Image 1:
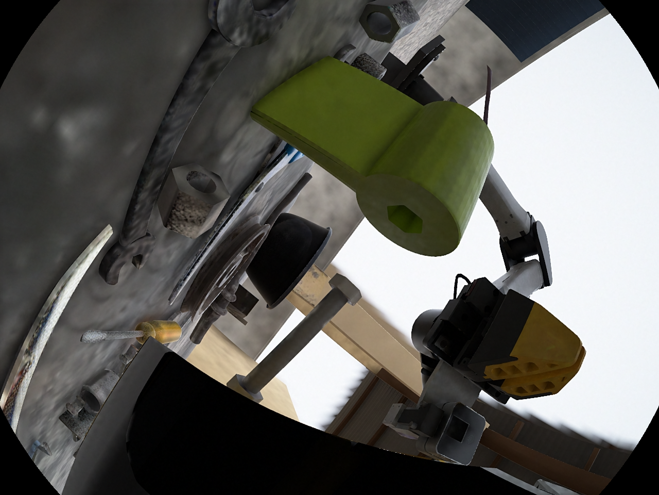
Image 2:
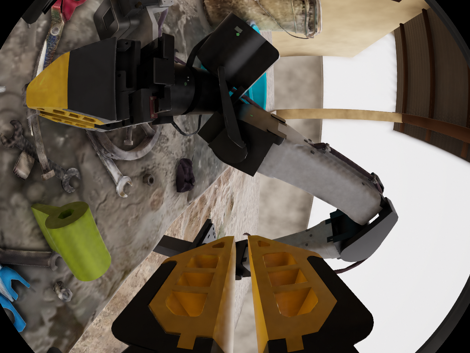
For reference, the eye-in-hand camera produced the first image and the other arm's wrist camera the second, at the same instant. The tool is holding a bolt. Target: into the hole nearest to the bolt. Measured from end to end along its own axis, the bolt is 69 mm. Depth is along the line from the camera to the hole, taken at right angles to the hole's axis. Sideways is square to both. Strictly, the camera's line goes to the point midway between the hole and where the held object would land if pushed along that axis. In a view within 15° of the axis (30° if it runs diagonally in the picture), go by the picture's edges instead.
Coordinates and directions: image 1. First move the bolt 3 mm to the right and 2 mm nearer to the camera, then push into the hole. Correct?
No. Swing the bolt's rear end 7° to the right, pivoting on its leading end. Then make that move, and guide it straight in.
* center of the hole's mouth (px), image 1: [404, 219]
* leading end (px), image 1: [349, 285]
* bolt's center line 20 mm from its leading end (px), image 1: [304, 332]
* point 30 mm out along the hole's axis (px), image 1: [356, 292]
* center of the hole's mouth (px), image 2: [66, 213]
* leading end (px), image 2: [48, 177]
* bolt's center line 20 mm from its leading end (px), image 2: [40, 150]
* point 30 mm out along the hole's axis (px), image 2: [52, 175]
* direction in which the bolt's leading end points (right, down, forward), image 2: [0.15, 0.92, 0.36]
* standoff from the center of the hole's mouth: 29 mm
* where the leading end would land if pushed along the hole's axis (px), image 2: [62, 215]
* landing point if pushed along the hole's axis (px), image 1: [395, 217]
